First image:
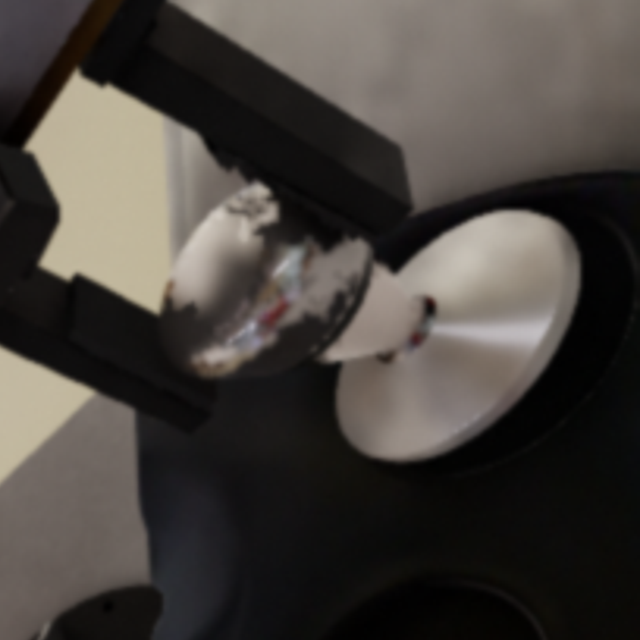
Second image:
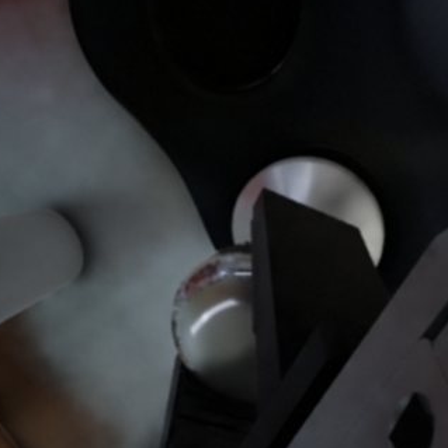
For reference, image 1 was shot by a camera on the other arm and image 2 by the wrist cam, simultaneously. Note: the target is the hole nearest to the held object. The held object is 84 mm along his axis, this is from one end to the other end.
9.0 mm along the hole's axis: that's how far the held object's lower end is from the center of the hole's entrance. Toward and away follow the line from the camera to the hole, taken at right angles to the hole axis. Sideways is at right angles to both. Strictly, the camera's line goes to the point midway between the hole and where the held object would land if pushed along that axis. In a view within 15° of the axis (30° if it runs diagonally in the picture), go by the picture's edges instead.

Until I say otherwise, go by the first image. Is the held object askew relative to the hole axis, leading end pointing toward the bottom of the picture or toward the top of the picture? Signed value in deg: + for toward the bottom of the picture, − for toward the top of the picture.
1
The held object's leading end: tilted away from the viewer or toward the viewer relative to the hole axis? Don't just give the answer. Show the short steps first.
If it were straight, the held object would be seen about 29° from end-on
It's seen about 43° from end-on
Its rear end leans 43 - 29 = 14° away from the viewer, so its leading end points toward the viewer
=> Toward
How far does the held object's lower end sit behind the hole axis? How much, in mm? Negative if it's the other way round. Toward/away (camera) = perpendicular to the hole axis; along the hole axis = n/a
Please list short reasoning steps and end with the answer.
The first image: leading end at (455, 343), hole at (474, 346)
The second image: leading end at (309, 230), hole at (318, 225)
Let g be the gap along the axis, d the offset away from the first image's camera, and s the offset downward in the first image
s ≈ 0.4 mm
In the first image it looks 4.4 mm out along the axis: 0.48 g + 0.88 d = 4.4
In the second image it looks 4.2 mm out along the axis: 0.49 g - 0.67 d - 0.55 s = 4.2
Solving: g = 9.1 mm, d = 0.0 mm
=> 0.0
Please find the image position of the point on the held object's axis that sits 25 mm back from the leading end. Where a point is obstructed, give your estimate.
(387, 323)
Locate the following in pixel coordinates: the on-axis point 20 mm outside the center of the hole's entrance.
(435, 336)
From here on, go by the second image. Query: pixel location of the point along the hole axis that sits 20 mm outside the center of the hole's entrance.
(296, 240)
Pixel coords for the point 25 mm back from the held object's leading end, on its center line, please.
(295, 254)
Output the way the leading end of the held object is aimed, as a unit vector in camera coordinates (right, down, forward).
[0.14, -0.37, 0.92]
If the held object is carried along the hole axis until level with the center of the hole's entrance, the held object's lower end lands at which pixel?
(318, 224)
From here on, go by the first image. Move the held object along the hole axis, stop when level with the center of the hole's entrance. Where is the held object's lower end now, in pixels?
(473, 348)
